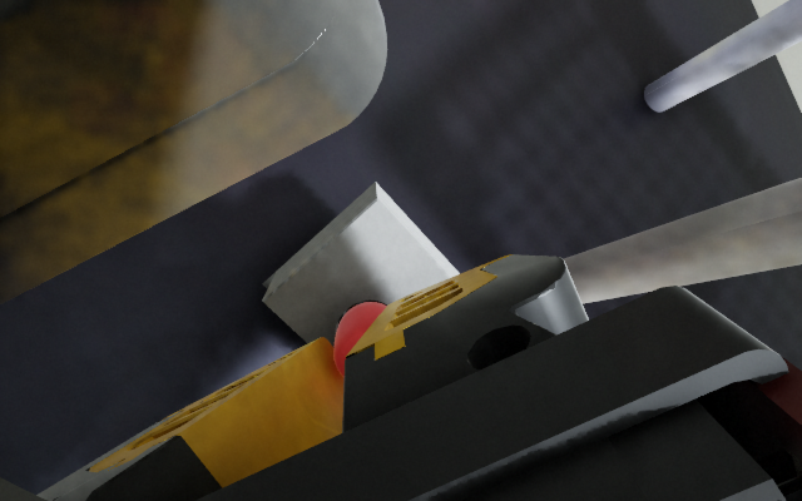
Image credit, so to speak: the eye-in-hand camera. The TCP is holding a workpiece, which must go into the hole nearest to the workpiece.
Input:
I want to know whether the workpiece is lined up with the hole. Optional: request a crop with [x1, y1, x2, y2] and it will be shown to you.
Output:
[290, 260, 460, 430]
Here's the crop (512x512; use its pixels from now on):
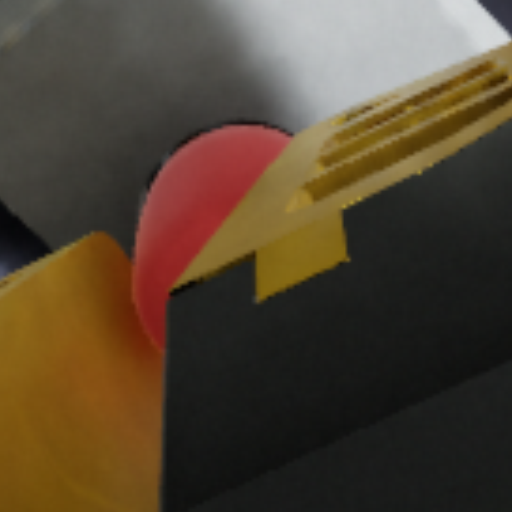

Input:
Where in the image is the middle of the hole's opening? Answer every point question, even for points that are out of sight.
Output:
(241, 216)

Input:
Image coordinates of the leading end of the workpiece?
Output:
(246, 220)

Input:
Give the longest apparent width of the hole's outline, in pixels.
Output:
207

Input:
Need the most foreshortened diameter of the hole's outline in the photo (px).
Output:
188

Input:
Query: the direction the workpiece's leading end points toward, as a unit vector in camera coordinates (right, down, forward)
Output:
[-0.01, -0.23, 0.97]

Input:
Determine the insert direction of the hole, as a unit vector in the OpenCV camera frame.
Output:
[-0.06, -0.29, 0.96]

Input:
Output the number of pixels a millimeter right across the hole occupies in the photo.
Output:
11.6

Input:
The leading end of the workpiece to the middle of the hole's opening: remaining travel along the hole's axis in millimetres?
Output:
10.1 mm

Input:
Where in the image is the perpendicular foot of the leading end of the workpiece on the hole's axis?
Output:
(242, 271)

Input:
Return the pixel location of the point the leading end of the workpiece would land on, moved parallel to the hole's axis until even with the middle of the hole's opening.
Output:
(245, 168)

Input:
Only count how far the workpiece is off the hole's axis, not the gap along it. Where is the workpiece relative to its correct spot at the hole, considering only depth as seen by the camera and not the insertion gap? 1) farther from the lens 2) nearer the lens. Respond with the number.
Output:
2

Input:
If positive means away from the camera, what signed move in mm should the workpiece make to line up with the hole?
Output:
+4.5 mm
